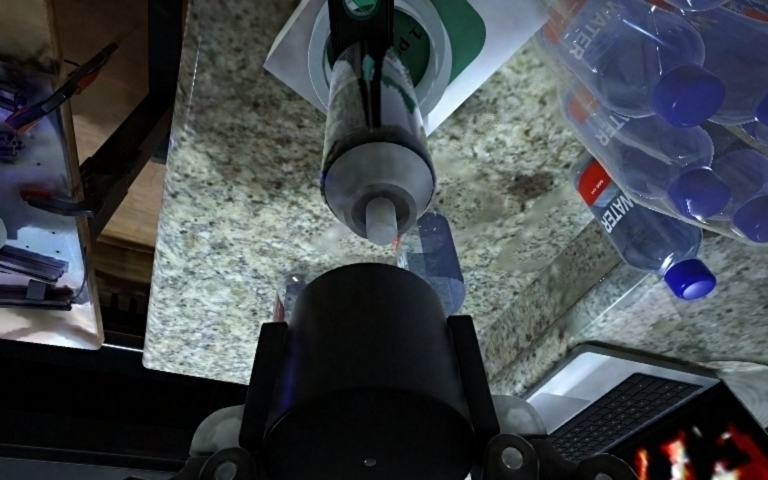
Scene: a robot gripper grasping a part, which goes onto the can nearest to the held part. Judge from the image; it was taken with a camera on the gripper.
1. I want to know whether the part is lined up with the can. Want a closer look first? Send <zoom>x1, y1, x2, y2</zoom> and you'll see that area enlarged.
<zoom>210, 140, 550, 480</zoom>
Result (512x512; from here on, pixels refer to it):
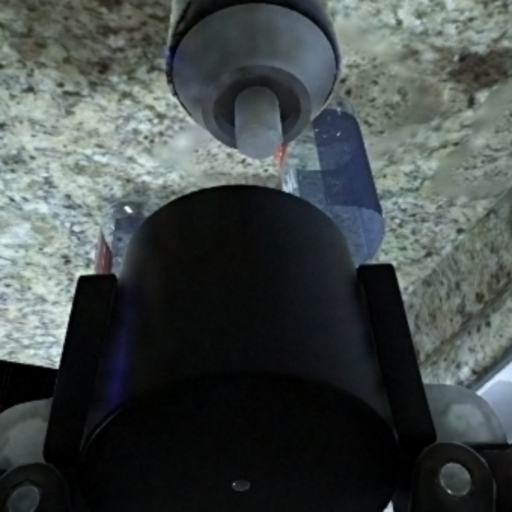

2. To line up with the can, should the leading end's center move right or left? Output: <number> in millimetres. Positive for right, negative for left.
+7

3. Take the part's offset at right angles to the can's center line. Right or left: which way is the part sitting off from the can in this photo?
left

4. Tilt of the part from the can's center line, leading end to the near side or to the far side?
far side

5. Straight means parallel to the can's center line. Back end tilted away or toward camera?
toward

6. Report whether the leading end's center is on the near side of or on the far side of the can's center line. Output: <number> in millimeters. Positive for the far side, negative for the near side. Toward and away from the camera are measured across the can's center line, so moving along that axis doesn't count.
+8
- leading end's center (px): [238, 280]
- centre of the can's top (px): [259, 144]
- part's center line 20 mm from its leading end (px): [239, 350]
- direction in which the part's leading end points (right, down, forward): [-0.04, -0.50, 0.86]
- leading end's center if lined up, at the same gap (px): [268, 256]
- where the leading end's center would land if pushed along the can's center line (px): [234, 168]
